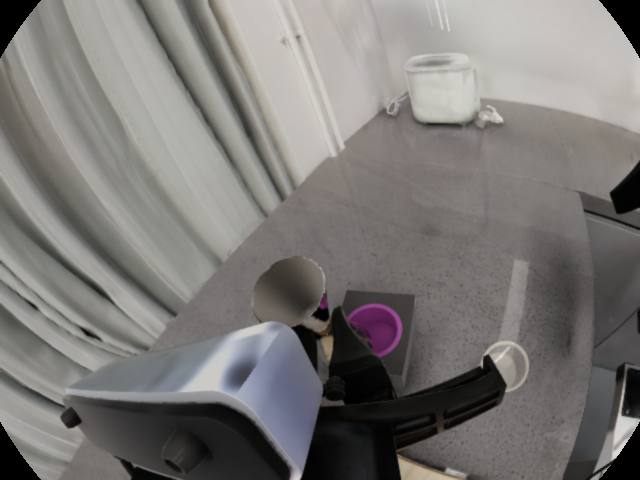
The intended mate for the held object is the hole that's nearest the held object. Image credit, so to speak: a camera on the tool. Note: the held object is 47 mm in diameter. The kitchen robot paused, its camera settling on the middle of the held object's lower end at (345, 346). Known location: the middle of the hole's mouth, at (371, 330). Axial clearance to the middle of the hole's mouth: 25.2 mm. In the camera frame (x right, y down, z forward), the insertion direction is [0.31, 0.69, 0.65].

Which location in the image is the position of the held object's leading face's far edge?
(335, 324)
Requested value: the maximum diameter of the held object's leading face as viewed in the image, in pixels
53
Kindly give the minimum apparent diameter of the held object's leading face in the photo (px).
49
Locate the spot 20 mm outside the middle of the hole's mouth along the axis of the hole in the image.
(368, 321)
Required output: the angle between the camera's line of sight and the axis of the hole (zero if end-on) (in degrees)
26
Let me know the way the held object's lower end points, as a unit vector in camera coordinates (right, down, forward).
[0.35, 0.59, 0.73]
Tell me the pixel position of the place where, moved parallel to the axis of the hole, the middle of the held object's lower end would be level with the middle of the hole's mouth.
(351, 355)
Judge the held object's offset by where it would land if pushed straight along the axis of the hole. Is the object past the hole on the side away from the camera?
No
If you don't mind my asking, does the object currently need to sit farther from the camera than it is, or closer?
farther
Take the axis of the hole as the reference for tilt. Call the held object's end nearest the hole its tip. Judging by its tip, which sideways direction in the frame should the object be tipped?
Left
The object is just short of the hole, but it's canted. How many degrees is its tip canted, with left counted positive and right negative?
-4°
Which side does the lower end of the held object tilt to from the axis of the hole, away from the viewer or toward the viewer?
away
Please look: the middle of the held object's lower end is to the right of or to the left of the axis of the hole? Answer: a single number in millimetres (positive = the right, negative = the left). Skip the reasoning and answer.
-28
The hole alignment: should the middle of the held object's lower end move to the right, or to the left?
right
